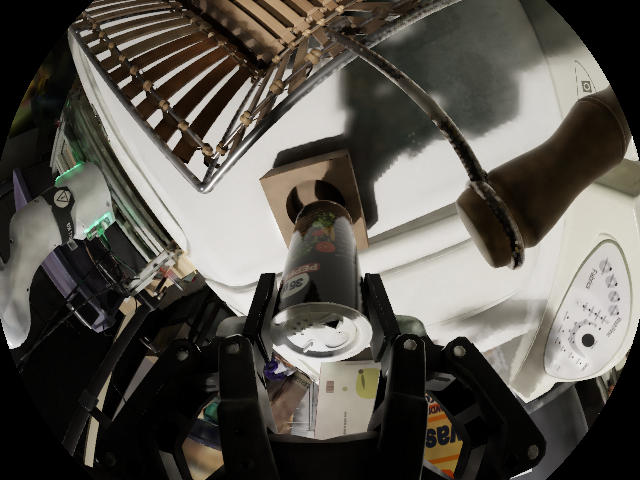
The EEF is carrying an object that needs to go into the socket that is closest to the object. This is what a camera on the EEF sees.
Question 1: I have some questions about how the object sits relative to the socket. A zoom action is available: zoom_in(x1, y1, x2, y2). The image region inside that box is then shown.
zoom_in(190, 130, 450, 390)
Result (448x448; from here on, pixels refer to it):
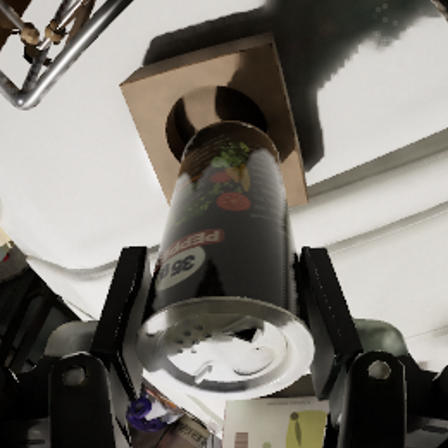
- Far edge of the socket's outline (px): (206, 177)
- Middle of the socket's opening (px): (216, 134)
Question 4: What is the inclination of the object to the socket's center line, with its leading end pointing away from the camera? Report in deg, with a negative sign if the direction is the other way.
+3
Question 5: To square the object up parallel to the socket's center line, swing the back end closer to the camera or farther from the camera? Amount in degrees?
3° farther
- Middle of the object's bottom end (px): (230, 166)
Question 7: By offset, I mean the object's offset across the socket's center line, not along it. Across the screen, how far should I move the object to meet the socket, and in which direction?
9.0 mm to the left
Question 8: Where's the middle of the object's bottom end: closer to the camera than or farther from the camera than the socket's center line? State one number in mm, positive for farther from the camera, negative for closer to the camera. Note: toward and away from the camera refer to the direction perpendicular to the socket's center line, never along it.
+6.6
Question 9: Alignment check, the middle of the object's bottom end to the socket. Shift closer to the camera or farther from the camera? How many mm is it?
6.6 mm closer
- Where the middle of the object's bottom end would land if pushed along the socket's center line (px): (233, 153)
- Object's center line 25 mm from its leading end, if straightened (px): (223, 200)
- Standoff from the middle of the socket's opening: 11.7 mm
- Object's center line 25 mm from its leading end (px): (229, 198)
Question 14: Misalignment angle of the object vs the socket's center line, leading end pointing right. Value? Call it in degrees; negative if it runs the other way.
-4
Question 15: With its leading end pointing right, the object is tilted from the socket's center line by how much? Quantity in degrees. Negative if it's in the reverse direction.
-4
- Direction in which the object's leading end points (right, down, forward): [0.03, -0.51, 0.86]
